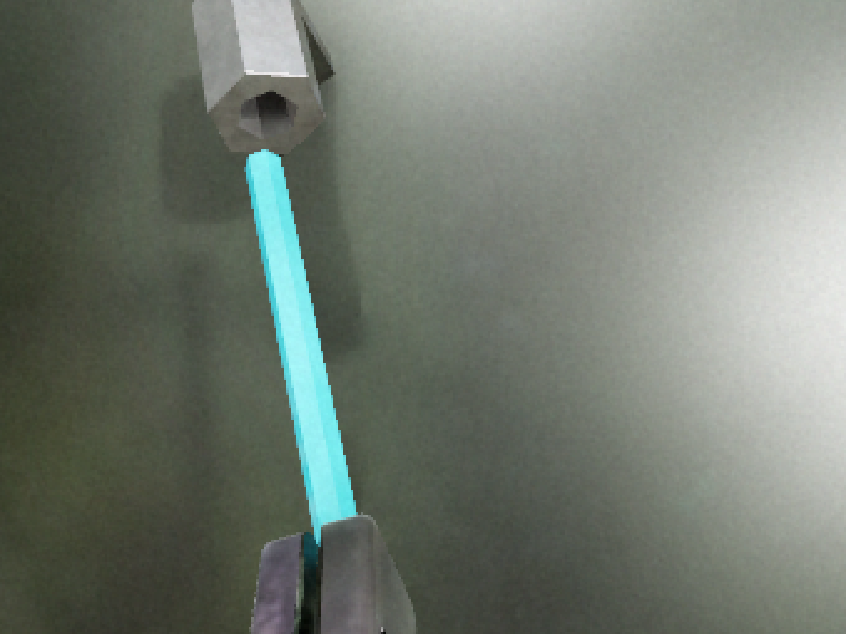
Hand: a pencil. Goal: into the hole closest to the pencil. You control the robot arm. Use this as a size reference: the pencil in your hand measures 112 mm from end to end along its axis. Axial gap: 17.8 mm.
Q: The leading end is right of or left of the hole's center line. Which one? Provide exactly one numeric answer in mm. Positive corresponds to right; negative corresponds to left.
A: -2.8
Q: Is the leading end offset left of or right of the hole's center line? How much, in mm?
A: Left, 2.8 mm
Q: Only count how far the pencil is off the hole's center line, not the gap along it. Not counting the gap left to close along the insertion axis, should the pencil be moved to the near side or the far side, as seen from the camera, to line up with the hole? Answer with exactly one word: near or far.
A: far
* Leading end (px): (262, 163)
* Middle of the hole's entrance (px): (267, 116)
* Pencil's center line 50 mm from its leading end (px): (300, 373)
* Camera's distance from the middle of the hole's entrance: 20.9 cm
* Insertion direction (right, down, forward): [-0.19, -0.83, 0.52]
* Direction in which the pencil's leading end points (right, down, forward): [-0.19, -0.83, 0.53]
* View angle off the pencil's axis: 45°
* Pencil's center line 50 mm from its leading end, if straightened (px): (301, 375)
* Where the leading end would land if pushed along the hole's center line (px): (251, 101)
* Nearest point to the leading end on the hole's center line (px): (279, 177)
